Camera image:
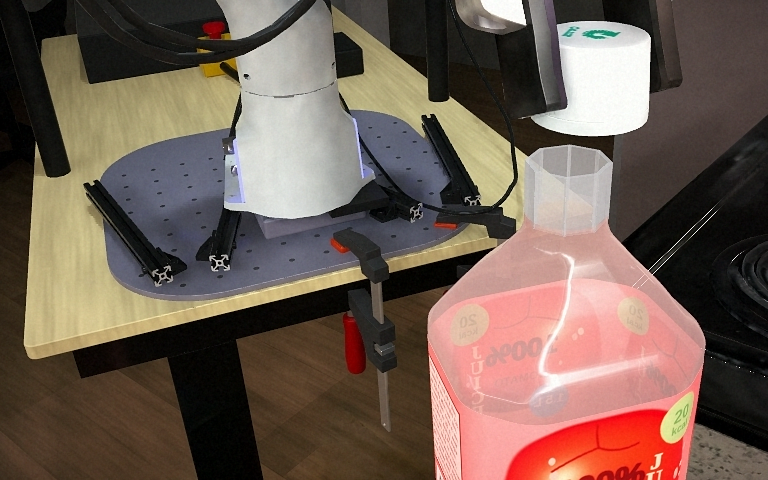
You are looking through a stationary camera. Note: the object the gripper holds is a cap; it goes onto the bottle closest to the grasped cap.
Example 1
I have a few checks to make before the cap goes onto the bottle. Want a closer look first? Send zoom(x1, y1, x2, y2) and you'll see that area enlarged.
zoom(468, 0, 768, 300)
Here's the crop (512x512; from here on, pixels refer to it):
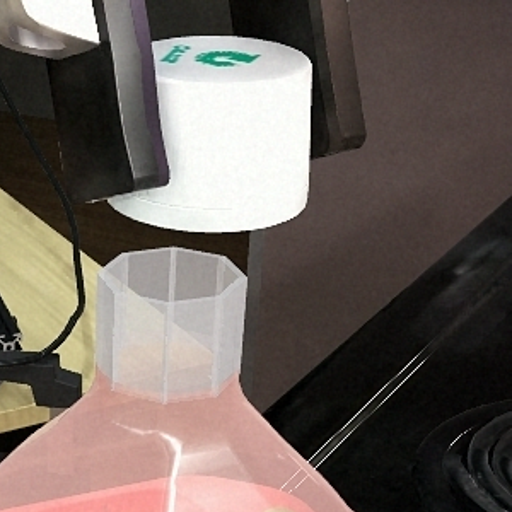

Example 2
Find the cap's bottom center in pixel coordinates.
(204, 196)

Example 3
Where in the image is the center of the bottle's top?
(170, 274)

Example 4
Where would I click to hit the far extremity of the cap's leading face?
(205, 163)

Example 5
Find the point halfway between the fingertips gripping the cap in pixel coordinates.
(212, 181)

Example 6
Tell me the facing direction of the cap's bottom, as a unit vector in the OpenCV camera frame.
[0.04, 0.87, 0.49]

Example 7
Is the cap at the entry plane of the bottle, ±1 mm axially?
no

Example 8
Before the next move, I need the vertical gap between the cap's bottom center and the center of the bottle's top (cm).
2.25 cm

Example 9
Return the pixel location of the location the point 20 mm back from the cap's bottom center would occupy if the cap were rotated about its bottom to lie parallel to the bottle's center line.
(211, 78)

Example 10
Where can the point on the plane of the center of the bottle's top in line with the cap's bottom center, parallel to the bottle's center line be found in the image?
(197, 318)

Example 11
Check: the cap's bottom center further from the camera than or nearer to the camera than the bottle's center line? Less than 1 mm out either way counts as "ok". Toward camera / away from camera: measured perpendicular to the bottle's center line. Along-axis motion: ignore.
nearer

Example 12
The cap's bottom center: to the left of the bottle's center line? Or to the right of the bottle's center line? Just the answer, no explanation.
right

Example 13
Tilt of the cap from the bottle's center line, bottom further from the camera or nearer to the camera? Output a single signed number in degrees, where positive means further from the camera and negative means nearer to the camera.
0.1
